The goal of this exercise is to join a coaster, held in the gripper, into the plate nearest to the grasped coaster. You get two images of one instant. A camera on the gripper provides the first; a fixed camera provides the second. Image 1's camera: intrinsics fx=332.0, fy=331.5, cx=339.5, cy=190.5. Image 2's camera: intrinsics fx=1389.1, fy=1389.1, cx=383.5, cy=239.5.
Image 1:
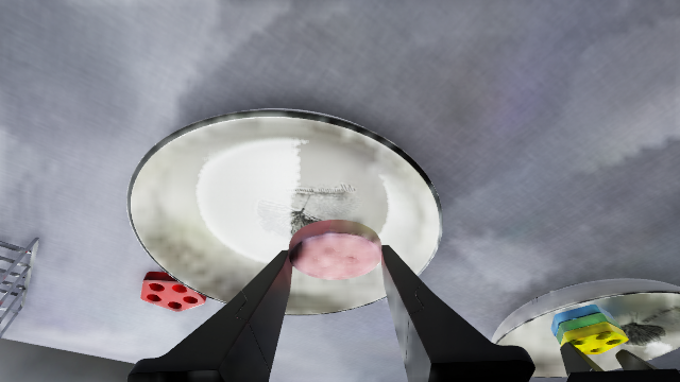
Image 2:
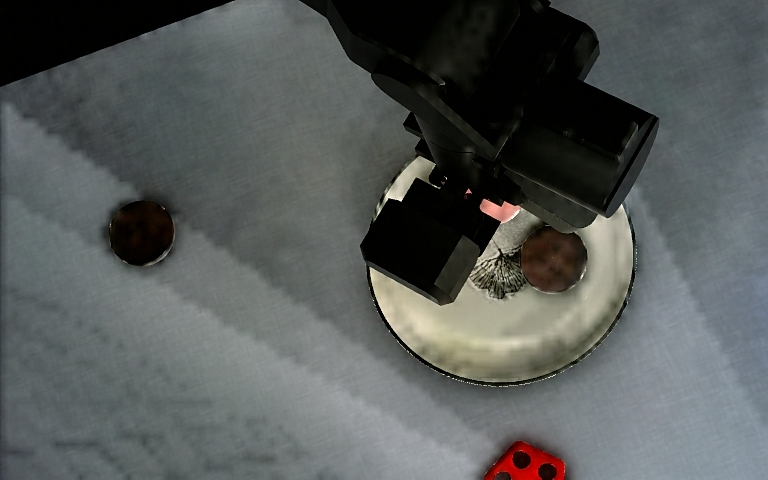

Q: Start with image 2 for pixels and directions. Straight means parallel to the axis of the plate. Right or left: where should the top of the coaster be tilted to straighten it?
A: left

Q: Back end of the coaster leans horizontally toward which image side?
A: Right

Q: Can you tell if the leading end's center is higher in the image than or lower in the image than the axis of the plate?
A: Higher

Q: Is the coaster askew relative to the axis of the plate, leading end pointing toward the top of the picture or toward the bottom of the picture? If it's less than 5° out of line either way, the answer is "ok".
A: ok
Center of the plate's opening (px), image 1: (290, 244)
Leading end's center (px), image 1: (335, 245)
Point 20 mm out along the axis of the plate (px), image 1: (287, 273)
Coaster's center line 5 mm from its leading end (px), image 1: (335, 254)
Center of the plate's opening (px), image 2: (499, 253)
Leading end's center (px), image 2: (490, 191)
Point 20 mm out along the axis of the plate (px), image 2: (499, 246)
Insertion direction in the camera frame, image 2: [0.08, 0.23, 0.97]
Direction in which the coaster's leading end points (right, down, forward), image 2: [0.00, 0.17, 0.99]
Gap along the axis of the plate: 21 mm
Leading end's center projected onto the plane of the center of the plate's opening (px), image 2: (490, 199)
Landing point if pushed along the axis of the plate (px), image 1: (335, 214)

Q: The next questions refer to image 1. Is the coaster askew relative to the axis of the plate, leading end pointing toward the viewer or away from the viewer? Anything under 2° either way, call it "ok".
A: Toward

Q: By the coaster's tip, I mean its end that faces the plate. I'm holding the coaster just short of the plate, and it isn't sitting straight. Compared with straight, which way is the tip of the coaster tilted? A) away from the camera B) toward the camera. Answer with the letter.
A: B

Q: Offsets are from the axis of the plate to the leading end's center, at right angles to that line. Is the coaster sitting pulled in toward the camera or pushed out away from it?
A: Pulled in toward the camera, 28 mm.

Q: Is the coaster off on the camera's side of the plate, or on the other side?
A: the camera's side
